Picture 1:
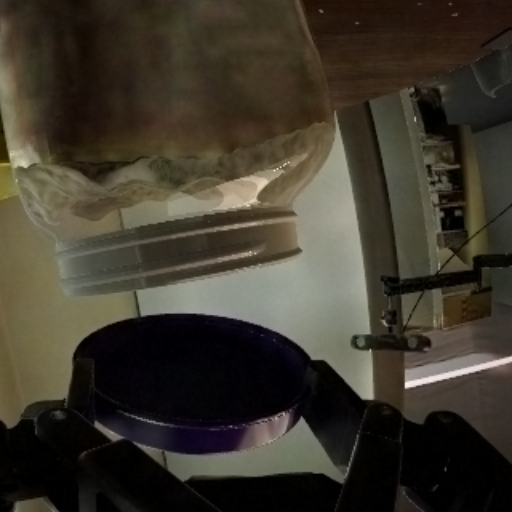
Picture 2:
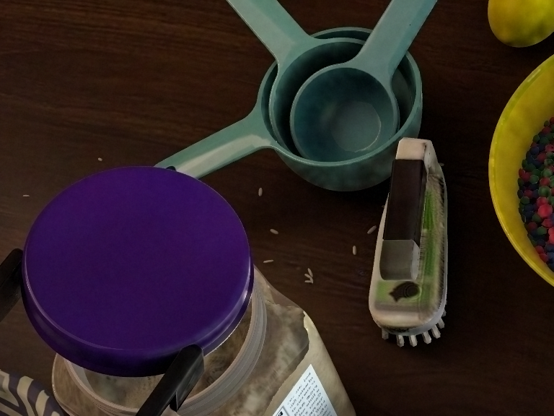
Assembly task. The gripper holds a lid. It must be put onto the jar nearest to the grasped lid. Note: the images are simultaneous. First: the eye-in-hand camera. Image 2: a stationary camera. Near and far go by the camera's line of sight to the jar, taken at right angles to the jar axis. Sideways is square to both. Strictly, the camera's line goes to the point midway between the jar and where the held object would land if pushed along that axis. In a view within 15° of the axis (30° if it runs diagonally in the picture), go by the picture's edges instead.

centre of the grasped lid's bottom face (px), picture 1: (195, 355)
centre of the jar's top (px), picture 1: (181, 274)
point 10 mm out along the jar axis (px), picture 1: (186, 300)
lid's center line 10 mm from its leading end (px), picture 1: (193, 377)
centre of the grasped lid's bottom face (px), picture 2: (138, 274)
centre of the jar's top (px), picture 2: (157, 316)
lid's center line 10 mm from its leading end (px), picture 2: (136, 260)
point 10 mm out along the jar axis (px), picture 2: (150, 306)
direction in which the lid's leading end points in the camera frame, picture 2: [-0.04, 0.58, 0.82]
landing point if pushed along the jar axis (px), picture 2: (161, 307)
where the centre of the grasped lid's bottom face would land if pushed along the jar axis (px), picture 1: (182, 273)

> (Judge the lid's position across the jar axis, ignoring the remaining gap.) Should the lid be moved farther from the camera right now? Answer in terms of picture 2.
No

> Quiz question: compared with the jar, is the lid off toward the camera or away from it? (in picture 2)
Away from it
